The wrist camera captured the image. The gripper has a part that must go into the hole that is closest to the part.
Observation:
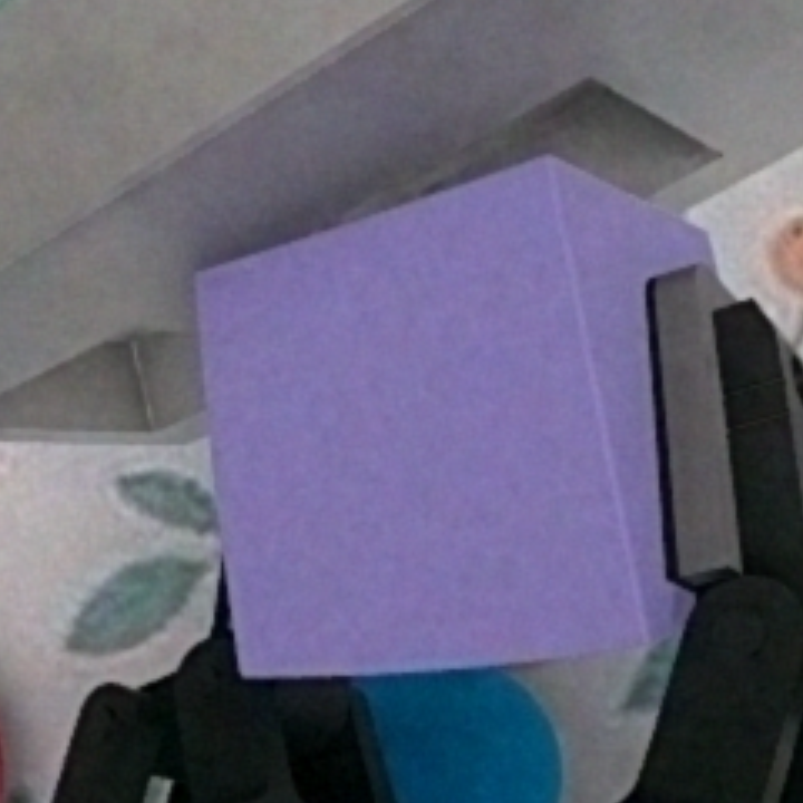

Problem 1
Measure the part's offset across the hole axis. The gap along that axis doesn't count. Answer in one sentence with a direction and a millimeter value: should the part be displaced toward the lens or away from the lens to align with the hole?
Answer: It should be displaced 4.4 mm away from the lens.
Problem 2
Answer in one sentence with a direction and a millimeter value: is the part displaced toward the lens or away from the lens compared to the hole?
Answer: It is displaced 4.4 mm toward the lens.
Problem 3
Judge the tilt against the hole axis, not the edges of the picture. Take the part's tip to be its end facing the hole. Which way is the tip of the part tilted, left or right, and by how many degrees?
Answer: Right, 9.7 degrees
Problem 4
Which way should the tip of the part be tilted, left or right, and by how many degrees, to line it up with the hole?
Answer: Left, 9.7 degrees
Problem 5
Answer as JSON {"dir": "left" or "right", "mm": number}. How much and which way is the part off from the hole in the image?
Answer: {"dir": "left", "mm": 7.0}
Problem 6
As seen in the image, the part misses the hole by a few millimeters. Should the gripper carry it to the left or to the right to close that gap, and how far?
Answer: To the right, 7.0 mm
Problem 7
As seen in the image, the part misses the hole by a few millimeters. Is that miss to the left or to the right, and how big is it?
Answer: To the left, 7.0 mm
